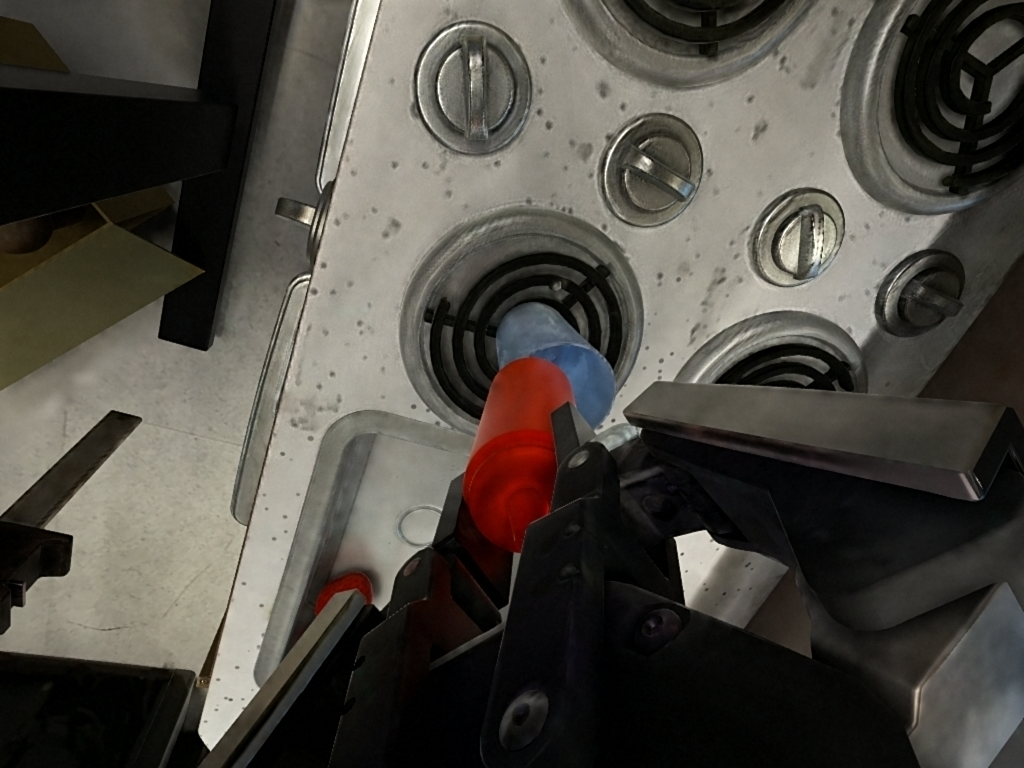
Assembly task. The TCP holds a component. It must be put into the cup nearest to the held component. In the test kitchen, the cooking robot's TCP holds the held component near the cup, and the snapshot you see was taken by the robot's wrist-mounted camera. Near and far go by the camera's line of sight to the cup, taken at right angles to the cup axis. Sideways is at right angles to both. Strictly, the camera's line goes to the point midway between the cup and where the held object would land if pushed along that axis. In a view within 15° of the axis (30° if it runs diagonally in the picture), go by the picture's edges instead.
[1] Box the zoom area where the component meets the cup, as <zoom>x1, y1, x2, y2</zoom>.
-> <zoom>310, 300, 730, 720</zoom>
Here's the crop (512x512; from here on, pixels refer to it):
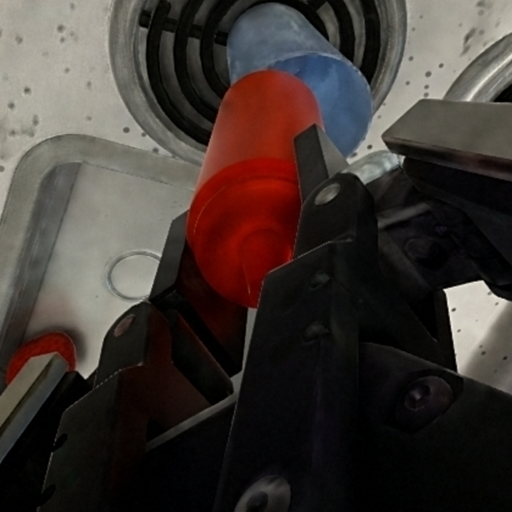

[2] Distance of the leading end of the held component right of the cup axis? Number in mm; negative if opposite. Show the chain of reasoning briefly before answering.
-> Leading end at (269, 117), cup at (305, 117)
Gap along the axis ≈ 5.5 mm
Pushed straight in, it lands at (266, 110)
Its miss has a component of 32.6 px left
Scale that way ≈ 2.96 px/mm
Offset = 32.6 / 2.96 = 11.0 mm
So: -11.0

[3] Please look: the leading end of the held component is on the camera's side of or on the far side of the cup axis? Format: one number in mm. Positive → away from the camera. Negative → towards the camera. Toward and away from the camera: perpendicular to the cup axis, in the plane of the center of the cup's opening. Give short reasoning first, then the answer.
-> Leading end at (269, 117), cup at (305, 117)
Gap along the axis ≈ 5.5 mm
Pushed straight in, it lands at (266, 110)
Its miss has a component of 22.2 px towards the camera
Scale that way ≈ 2.57 px/mm
Offset = 22.2 / 2.57 = 8.6 mm
So: -8.6

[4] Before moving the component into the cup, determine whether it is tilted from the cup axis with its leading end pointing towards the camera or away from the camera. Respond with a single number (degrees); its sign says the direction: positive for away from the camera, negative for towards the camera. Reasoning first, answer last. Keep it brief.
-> Leading end at (269, 117)
50 mm back along its center line: (267, 176)
If it were straight, that would be at (303, 204)
The difference has a component of 36.9 px towards the camera
At about 3.18 px/mm, that's 36.9 / 3.18 = 11.6 mm
Its back end leans asin(11.6 / 50) = 13° that way, so its leading end points away from the camera
So: 13
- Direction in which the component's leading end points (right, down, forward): [0.04, -0.28, 0.96]
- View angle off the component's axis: 17°
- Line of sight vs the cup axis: 31°
